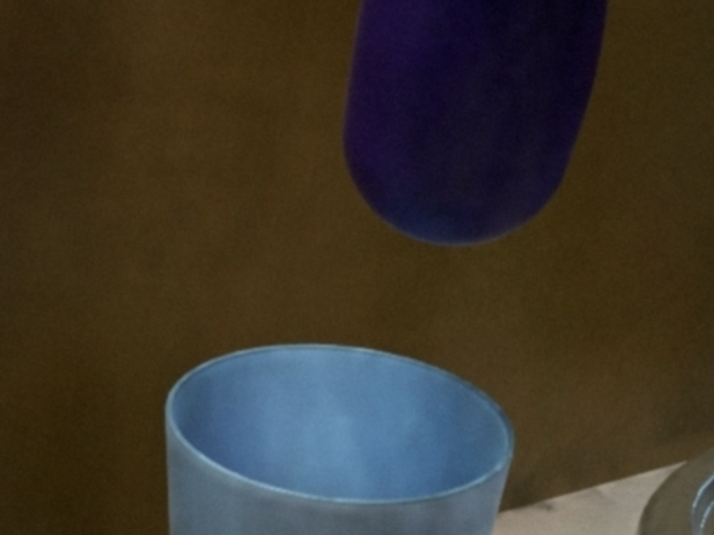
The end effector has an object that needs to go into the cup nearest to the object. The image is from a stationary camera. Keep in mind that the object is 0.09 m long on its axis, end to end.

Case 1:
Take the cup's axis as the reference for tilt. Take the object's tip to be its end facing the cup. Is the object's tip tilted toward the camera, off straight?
No.
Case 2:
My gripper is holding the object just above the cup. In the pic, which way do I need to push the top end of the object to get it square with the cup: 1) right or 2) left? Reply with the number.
2
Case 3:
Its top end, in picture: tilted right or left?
right
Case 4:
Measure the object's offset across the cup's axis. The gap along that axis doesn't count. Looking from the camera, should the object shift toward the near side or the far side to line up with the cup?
Near side
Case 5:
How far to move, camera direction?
7.1 mm toward the camera.
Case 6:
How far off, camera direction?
7.1 mm too far from the camera.
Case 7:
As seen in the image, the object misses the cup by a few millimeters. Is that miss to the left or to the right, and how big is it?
To the right, 9.8 mm
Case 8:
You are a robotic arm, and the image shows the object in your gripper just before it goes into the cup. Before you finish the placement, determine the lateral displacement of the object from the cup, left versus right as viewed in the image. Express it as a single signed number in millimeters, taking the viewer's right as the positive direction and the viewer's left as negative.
+9.8 mm
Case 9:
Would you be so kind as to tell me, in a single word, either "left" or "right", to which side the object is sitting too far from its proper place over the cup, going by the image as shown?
right
